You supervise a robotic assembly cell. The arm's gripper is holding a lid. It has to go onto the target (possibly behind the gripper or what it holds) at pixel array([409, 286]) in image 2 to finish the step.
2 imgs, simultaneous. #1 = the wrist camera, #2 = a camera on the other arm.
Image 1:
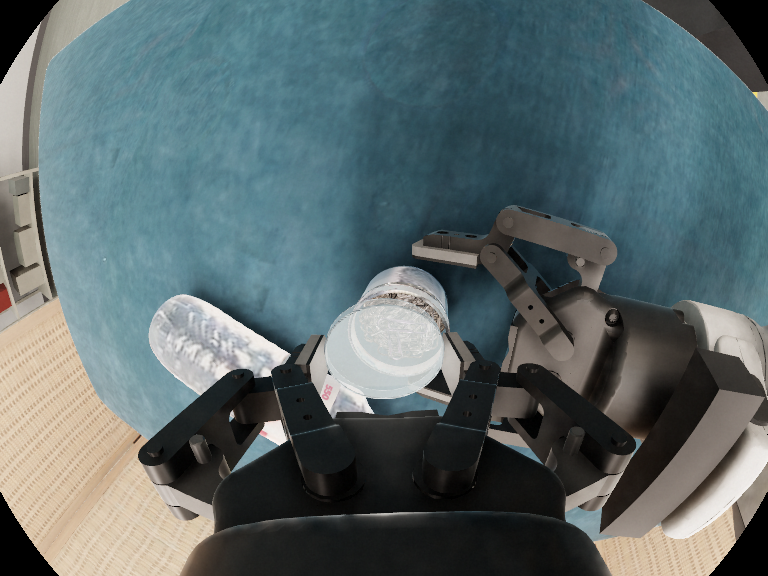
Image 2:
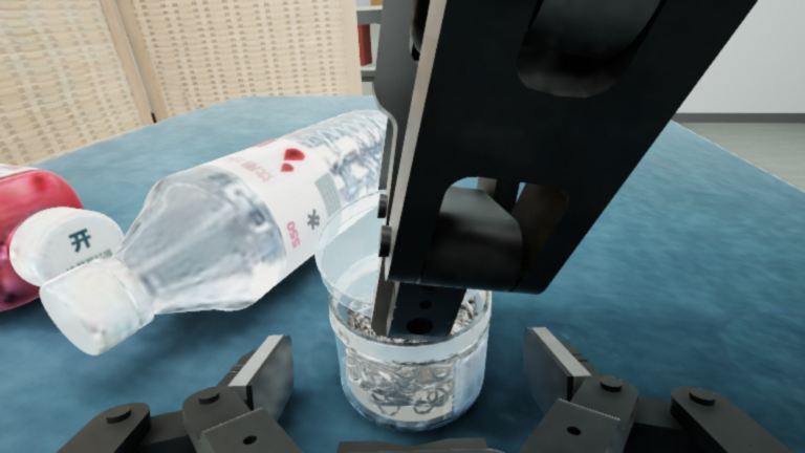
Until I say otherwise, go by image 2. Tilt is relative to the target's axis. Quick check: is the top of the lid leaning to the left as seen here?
Yes.
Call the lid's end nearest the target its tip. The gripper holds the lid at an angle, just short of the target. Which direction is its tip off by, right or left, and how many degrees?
Right, 3 degrees
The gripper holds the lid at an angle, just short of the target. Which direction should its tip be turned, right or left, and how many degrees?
Left, 3 degrees
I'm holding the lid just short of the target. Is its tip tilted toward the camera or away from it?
Away from the camera.
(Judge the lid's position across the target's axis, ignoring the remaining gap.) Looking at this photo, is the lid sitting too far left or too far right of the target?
It's sitting too far left.
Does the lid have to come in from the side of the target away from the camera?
Yes
